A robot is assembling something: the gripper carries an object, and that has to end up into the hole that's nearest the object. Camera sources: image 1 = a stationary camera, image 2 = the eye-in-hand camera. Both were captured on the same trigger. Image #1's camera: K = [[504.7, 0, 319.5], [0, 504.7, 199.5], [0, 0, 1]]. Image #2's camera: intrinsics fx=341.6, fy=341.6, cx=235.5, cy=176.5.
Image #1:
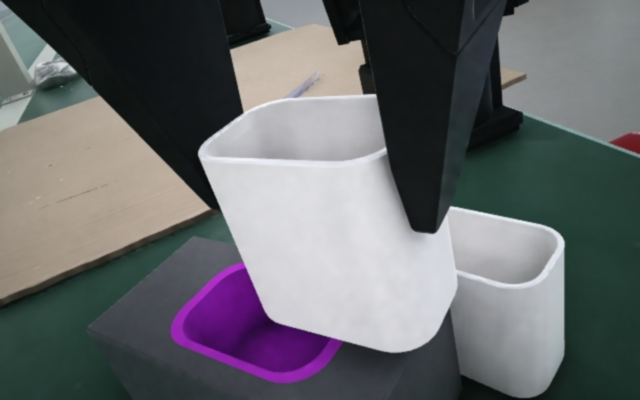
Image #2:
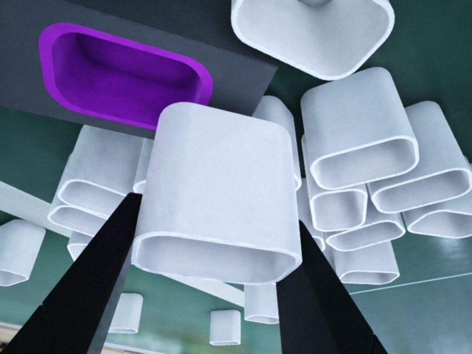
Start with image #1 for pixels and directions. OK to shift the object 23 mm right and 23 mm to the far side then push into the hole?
No. That move goes the wrong way. Shift the object 23 mm left and 23 mm to the far side. Then slide it straight in.
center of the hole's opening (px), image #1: (264, 312)
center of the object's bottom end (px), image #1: (357, 294)
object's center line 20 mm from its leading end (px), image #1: (335, 222)
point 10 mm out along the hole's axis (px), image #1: (252, 285)
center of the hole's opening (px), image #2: (129, 87)
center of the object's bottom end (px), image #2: (222, 140)
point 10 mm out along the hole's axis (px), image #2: (123, 108)
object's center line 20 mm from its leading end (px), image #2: (219, 191)
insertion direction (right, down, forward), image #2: [0.01, -0.82, 0.58]
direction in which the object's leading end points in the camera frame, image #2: [0.02, -0.82, 0.58]
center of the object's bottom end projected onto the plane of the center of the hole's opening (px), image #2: (224, 108)
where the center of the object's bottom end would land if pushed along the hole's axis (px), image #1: (369, 339)
